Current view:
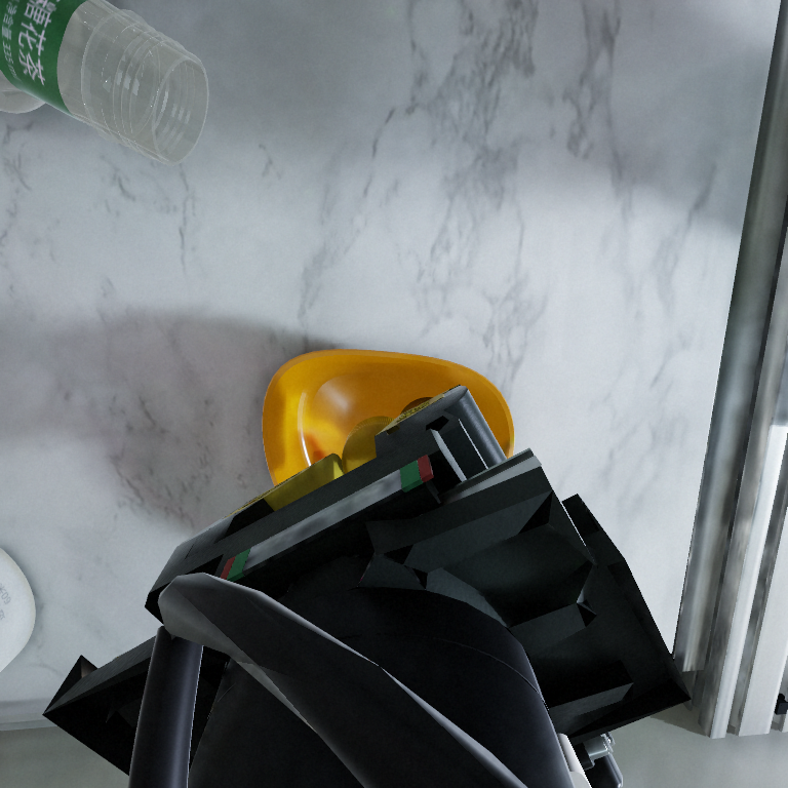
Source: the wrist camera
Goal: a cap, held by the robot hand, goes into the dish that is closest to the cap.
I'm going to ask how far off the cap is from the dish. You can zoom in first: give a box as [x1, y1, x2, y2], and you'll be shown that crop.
[40, 180, 520, 660]
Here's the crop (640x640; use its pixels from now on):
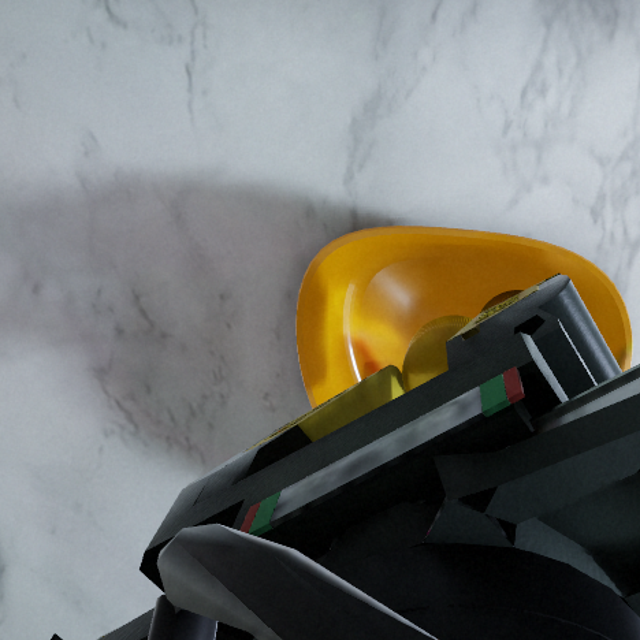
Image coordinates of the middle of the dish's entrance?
(458, 374)
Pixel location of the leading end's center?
(454, 361)
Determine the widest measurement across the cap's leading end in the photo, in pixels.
98 px
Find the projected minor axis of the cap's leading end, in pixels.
91 px
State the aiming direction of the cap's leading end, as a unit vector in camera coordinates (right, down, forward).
[0.04, -0.23, 0.97]
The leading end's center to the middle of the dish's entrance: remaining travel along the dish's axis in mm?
6 mm
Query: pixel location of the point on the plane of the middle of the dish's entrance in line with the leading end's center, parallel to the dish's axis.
(454, 355)
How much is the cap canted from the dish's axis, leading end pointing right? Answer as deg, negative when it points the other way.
5
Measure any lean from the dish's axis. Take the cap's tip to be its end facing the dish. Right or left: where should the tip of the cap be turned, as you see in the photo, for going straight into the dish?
left
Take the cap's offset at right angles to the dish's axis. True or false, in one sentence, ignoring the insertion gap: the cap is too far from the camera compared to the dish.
False, it is not too far from the camera.
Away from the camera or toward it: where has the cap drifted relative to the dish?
Toward it
